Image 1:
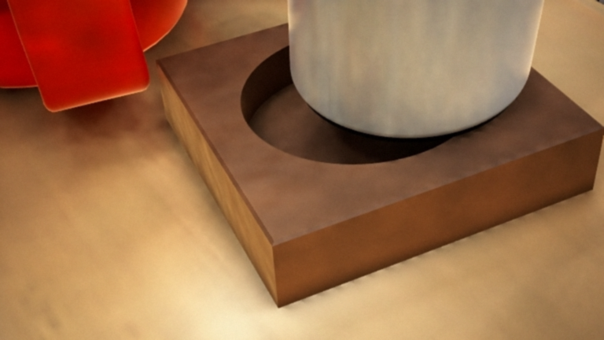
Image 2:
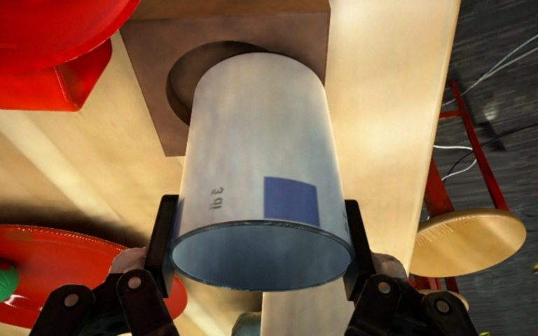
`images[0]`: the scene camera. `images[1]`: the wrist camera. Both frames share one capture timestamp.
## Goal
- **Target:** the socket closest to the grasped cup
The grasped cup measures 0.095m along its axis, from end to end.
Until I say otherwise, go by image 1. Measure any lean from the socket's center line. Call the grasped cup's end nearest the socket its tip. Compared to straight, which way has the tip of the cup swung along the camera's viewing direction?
Away from the camera
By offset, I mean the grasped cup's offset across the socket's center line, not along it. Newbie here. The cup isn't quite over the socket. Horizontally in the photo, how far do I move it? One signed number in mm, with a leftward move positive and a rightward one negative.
+13.8 mm
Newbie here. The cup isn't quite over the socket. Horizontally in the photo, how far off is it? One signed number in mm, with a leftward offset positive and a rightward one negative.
-13.8 mm
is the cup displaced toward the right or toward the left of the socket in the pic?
toward the right
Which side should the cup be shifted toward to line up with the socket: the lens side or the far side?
the lens side
